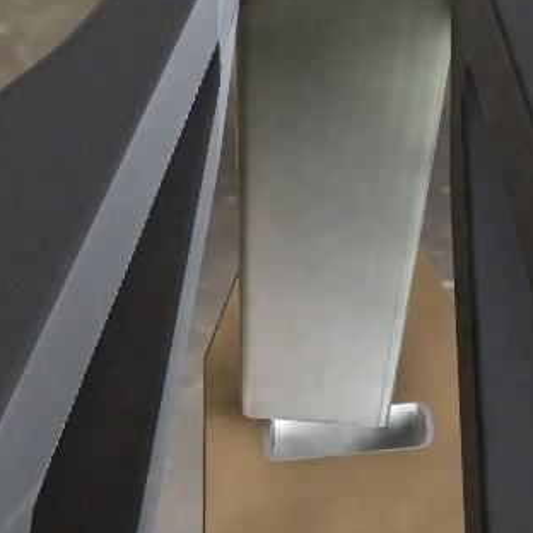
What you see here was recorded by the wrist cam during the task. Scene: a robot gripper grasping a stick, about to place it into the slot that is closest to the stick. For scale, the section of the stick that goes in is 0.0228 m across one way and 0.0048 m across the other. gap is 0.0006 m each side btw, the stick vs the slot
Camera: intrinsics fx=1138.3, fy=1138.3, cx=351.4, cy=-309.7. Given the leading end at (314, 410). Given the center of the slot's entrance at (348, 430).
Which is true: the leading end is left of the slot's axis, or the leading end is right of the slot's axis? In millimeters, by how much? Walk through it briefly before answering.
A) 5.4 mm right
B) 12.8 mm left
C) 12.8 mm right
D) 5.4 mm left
Leading end at (314, 410), slot at (348, 430)
Gap along the axis ≈ 1.3 mm
Pushed straight in, it lands at (314, 414)
Its miss has a component of 35.1 px left
Scale that way ≈ 6.52 px/mm
Offset = 35.1 / 6.52 = 5.4 mm
So: D

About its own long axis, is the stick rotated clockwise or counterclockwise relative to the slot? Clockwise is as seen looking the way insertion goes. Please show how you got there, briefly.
Across its leading end, its midline runs from (241, 404) to (387, 416)
Matched to the slot, that would run from (241, 417) to (387, 404)
So it's rolled about 9° clockwise
So: clockwise

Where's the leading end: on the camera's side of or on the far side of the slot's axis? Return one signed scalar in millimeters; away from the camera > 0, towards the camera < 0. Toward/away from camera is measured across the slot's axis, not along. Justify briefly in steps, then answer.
Leading end at (314, 410), slot at (348, 430)
Gap along the axis ≈ 1.3 mm
Pushed straight in, it lands at (314, 414)
Its miss has a component of 13.0 px away from the camera
Scale that way ≈ 7.06 px/mm
Offset = 13.0 / 7.06 = 1.8 mm
So: 1.8

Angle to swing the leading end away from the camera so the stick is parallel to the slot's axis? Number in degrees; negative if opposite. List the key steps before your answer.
Leading end at (314, 410)
50 mm back along its center line: (327, 244)
If it were straight, that would be at (324, 220)
The difference has a component of 22.9 px towards the camera
At about 7.34 px/mm, that's 22.9 / 7.34 = 3.1 mm
Its rear end leans asin(3.1 / 50) = 4° that way, so its leading end points away from the camera
So: -4

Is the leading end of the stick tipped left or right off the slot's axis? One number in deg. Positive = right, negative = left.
-1

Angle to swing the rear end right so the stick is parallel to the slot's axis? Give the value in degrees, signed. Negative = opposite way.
-1
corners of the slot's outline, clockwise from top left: (268, 416), (423, 402), (429, 445), (270, 460)
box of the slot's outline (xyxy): [268, 402, 429, 460]
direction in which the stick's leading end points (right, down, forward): [-0.05, 0.80, 0.60]
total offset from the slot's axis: 5.7 mm
